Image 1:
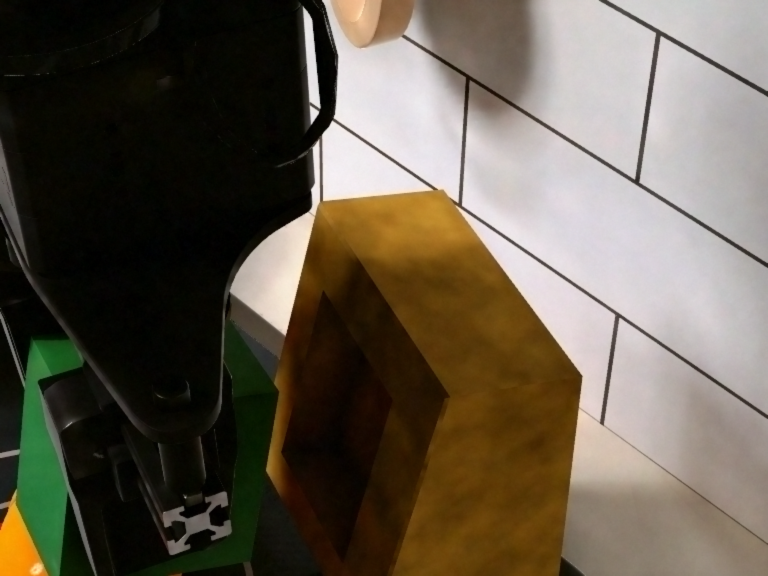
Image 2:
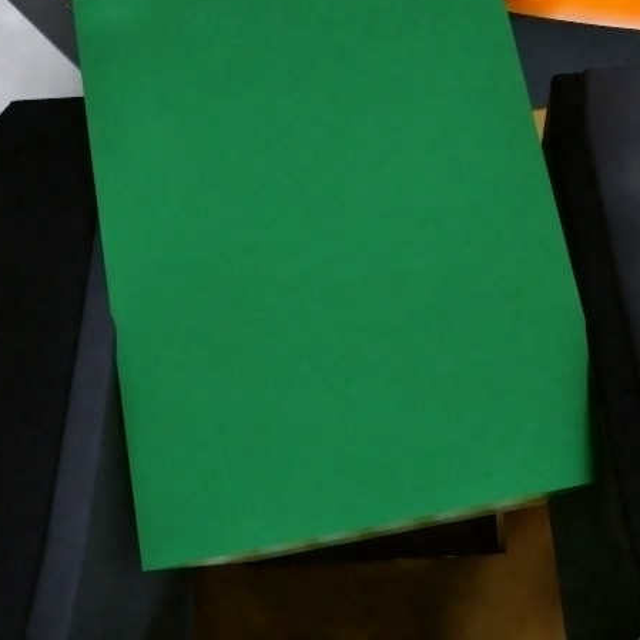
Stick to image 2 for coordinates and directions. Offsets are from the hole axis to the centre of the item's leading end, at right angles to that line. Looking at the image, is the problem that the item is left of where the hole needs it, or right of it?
It's right of it.
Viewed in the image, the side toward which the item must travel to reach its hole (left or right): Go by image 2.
Left
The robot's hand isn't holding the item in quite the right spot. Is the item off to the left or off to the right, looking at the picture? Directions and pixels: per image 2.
It's off to the right.
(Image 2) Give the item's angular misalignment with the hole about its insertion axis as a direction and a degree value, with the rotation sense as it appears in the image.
anticlockwise 7.7 deg
